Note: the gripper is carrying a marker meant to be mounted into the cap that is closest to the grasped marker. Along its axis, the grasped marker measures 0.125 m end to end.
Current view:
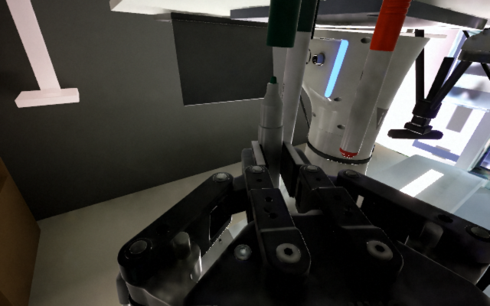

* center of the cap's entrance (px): x=279, y=46
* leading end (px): x=273, y=76
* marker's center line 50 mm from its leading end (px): x=270, y=151
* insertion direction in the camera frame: [0.05, -0.88, -0.48]
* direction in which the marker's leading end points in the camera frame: [-0.01, -0.89, -0.46]
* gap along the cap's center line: 16 mm
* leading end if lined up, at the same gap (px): x=276, y=75

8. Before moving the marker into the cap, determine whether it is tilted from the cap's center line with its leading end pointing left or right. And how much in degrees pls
left, 3.5 degrees
